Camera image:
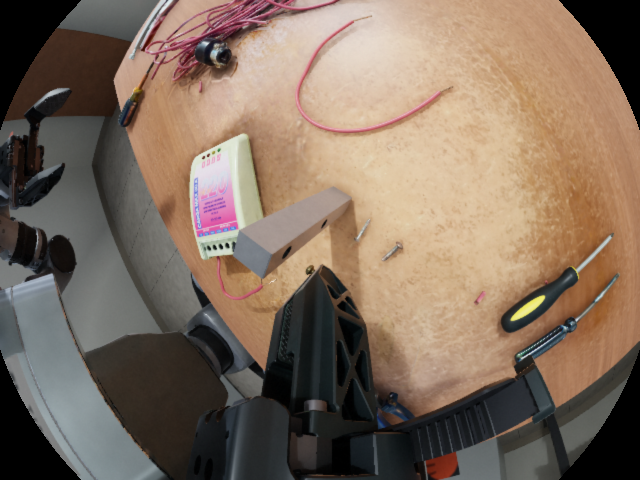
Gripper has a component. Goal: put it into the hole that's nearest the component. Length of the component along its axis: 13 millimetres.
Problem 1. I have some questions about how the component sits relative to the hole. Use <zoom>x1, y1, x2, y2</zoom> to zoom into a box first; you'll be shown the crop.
<zoom>250, 210, 350, 310</zoom>
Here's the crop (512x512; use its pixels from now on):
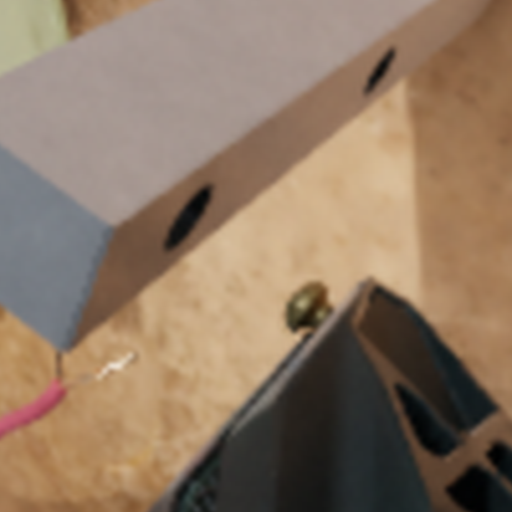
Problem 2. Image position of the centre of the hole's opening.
(189, 217)
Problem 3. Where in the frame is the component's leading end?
(293, 296)
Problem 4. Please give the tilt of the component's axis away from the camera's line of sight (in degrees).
80°
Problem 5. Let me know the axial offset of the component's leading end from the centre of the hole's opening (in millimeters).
11.7 mm
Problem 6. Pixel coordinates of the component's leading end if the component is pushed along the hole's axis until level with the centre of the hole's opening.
(198, 230)
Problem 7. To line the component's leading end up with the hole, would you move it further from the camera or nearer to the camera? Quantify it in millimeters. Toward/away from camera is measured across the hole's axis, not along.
Nearer, 5.9 mm
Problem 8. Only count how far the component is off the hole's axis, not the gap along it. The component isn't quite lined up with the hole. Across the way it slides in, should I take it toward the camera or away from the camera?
toward
